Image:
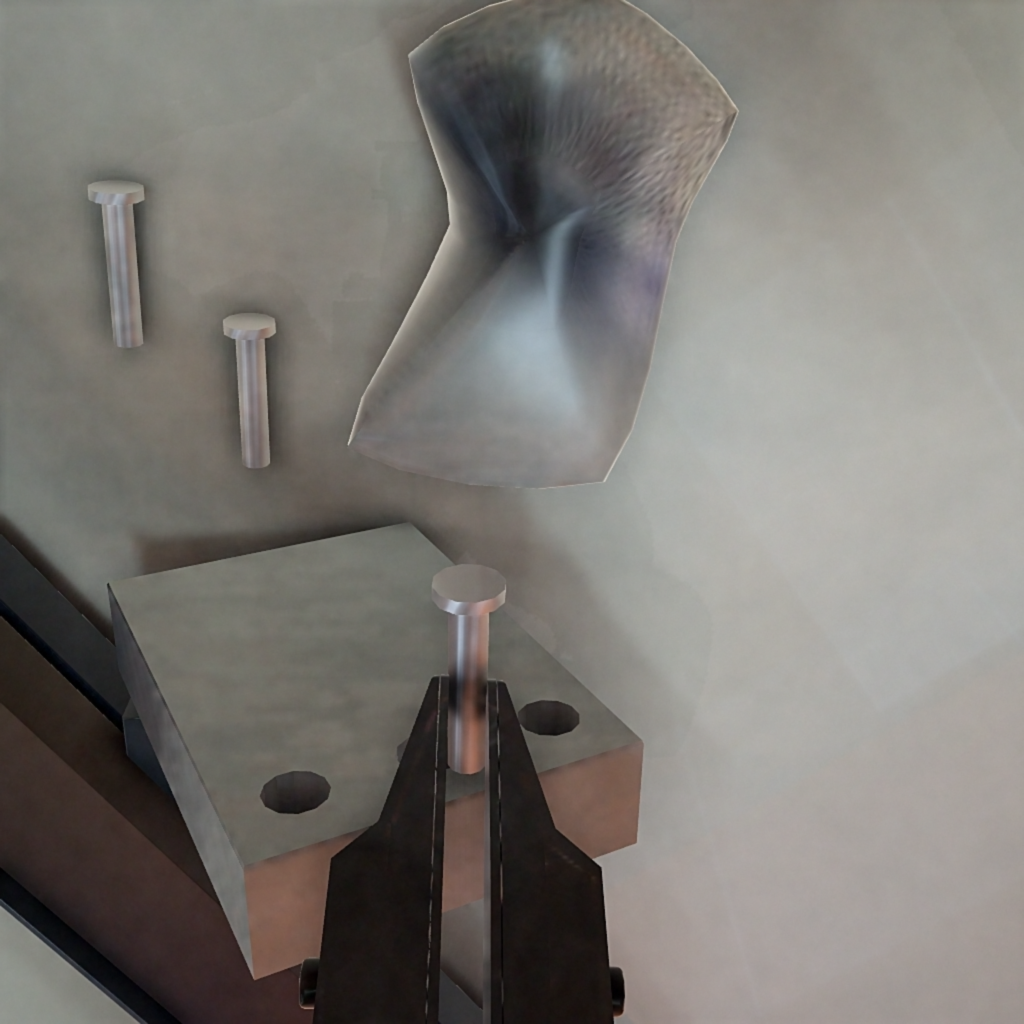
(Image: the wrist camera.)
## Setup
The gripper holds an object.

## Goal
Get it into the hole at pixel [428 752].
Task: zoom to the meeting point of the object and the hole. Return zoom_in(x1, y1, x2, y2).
zoom_in(260, 530, 630, 900)
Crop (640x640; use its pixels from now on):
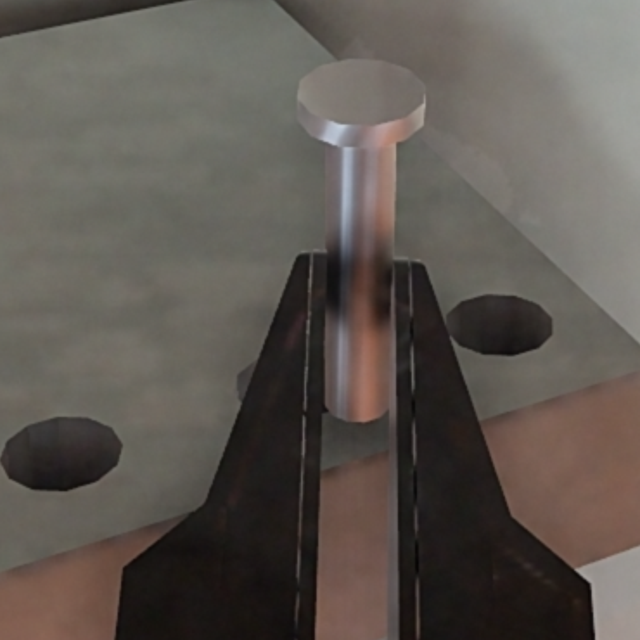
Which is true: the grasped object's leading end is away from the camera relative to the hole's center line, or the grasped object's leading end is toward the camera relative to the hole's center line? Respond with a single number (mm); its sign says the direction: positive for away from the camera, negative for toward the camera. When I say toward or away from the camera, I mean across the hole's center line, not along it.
-6
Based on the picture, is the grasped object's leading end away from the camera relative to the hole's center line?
no
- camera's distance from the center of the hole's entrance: 18.2 cm
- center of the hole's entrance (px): [291, 385]
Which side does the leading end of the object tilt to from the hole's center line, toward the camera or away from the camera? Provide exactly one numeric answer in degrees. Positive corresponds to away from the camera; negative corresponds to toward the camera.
3.6
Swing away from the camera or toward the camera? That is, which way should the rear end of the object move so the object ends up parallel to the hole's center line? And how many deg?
3.6 degrees away
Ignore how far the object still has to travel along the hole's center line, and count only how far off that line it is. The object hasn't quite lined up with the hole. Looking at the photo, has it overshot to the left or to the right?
It has overshot to the right.
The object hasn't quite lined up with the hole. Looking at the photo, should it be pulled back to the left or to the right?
It should be pulled back to the left.
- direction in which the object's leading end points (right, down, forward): [-0.03, 0.88, 0.47]
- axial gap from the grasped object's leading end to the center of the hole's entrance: 2 mm
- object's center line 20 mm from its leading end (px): [360, 200]
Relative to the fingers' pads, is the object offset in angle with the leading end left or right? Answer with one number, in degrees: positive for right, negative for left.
1.8
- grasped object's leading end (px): [357, 400]
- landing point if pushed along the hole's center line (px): [357, 424]
